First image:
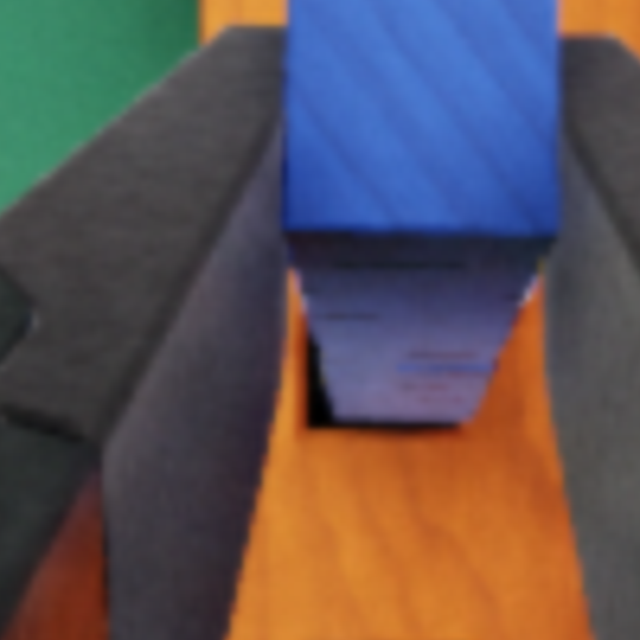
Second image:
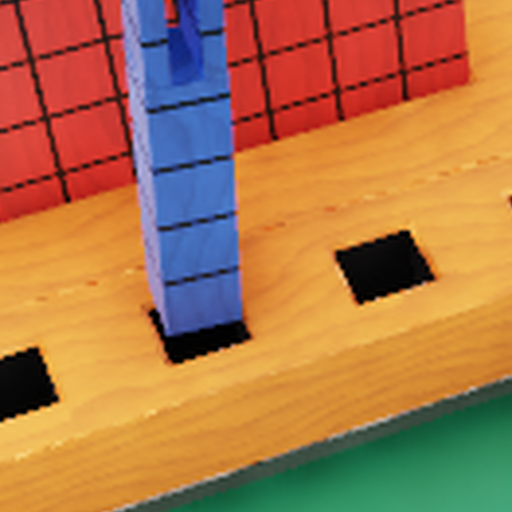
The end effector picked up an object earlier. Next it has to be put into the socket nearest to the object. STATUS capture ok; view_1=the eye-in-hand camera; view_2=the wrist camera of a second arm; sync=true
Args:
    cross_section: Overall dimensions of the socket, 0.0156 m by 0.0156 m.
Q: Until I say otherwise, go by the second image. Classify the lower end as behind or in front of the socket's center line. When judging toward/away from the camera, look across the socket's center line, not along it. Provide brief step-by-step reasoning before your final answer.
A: Lower end at (195, 301), socket at (199, 321)
Gap along the axis ≈ 3.3 mm
Pushed straight in, it lands at (197, 313)
Its miss has a component of 8.1 px away from the viewer
Scale that way ≈ 3.85 px/mm
Offset = 8.1 / 3.85 = 2.1 mm
Answer: Behind

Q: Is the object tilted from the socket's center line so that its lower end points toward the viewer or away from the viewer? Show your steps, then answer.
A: Lower end at (195, 301)
50 mm back along its center line: (179, 101)
If it were straight, that would be at (150, 92)
The difference has a component of 12.7 px toward the viewer
At about 3.87 px/mm, that's 12.7 / 3.87 = 3.3 mm
Its top leans asin(3.3 / 50) = 4° that way, so its lower end points away from the viewer
Answer: Away
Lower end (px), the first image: (404, 347)
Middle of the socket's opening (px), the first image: (381, 349)
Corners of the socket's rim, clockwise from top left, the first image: (299, 268), (458, 267), (464, 432), (301, 434)
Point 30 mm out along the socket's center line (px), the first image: (405, 293)
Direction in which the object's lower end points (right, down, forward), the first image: [0.02, 0.35, 0.94]
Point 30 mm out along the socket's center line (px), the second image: (173, 202)
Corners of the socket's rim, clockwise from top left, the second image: (143, 306), (228, 279), (256, 337), (169, 365)
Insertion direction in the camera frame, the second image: [0.00, 0.68, 0.74]
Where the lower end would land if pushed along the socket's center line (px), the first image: (401, 352)

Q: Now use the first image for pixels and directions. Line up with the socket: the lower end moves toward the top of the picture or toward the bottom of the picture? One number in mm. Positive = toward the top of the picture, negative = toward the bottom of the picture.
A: 0.3

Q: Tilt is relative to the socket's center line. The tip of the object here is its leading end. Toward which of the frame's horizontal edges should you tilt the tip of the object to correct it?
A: Toward the bottom edge
